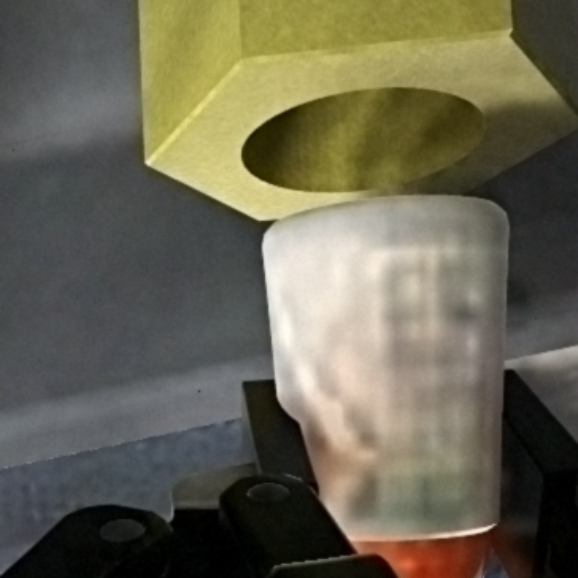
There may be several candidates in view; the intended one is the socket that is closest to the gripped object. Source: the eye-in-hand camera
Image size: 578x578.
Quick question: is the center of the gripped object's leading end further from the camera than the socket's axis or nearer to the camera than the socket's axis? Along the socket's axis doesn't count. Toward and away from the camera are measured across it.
Nearer
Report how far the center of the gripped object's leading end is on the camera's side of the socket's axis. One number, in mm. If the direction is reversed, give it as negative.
5.9
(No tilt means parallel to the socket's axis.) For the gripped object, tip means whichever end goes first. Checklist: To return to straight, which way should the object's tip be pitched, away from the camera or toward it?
The tip should be pitched 10° away from the camera.
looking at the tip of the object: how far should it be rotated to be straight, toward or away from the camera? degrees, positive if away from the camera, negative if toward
+10°
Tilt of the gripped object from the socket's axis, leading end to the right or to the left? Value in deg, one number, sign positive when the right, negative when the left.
2
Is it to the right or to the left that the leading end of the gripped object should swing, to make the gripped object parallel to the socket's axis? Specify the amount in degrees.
2° left
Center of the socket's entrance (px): (360, 146)
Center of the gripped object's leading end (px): (381, 216)
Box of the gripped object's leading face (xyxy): [264, 190, 504, 237]
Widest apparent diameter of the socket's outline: 247 px
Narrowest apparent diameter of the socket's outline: 100 px
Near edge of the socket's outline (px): (356, 90)
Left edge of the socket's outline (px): (242, 161)
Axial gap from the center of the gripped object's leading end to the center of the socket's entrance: 13.7 mm
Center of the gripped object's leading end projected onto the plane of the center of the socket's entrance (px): (376, 127)
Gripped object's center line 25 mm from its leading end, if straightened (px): (392, 384)
